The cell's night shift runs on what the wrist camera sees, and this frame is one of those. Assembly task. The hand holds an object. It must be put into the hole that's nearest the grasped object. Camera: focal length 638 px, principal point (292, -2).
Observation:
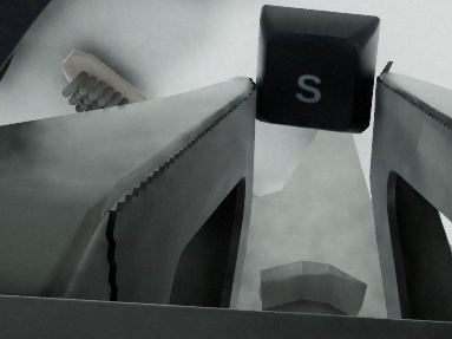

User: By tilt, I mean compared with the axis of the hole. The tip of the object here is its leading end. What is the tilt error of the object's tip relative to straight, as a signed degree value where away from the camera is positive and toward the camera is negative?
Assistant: -15°
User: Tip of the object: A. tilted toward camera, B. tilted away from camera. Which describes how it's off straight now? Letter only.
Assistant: A
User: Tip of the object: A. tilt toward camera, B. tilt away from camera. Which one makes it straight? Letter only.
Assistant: B
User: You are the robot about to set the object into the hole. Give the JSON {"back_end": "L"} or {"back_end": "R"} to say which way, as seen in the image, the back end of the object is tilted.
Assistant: {"back_end": "R"}
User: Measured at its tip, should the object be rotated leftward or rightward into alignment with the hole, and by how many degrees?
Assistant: Rightward, 4°
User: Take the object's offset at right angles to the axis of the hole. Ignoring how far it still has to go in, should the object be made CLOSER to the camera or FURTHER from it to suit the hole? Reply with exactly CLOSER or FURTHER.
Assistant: CLOSER
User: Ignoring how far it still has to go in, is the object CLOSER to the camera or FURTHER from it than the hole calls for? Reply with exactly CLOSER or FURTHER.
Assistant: FURTHER
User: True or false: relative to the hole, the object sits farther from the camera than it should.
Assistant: True
